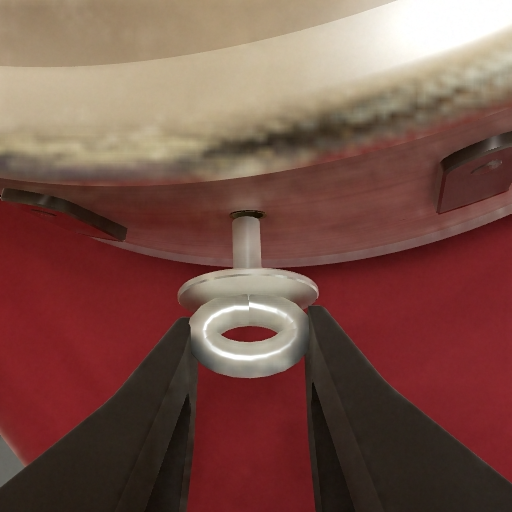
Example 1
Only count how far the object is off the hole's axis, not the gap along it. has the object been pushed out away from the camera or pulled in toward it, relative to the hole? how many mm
pulled in toward the camera, 4 mm

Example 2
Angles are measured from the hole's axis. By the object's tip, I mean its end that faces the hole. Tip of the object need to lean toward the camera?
Yes

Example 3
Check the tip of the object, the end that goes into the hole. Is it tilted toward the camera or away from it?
Away from it

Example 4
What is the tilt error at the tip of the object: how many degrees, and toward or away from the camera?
12.6° away from the camera
